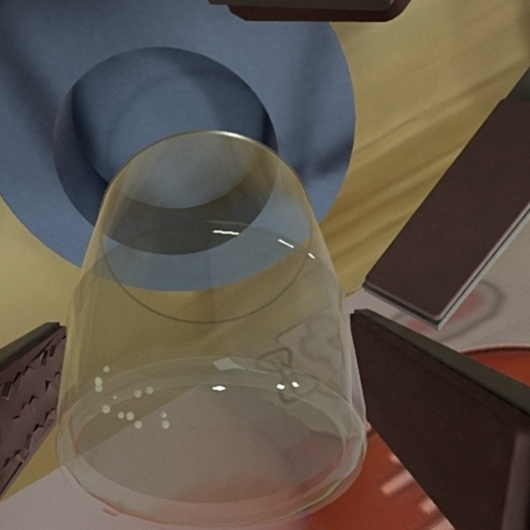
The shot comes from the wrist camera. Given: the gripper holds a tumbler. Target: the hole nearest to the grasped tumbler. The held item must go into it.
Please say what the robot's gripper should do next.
Tilt the tumbler's rear end 12° away from the camera, pivoting on its leading end. Shift the tumbler 14.0 mm left and 14.4 mm towards the camera. Then guide it straight in.
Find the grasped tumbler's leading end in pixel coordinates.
(205, 243)
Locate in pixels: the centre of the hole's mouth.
(167, 174)
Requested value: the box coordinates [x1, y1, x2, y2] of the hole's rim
[52, 47, 278, 254]
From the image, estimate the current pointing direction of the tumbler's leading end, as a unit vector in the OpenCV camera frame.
[0.00, -0.65, 0.76]
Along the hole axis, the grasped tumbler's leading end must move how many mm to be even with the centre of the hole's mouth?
18.6 mm
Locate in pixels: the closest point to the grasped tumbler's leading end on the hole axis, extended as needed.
(164, 207)
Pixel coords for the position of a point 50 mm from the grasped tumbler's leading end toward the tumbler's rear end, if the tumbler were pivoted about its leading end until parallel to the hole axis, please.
(207, 368)
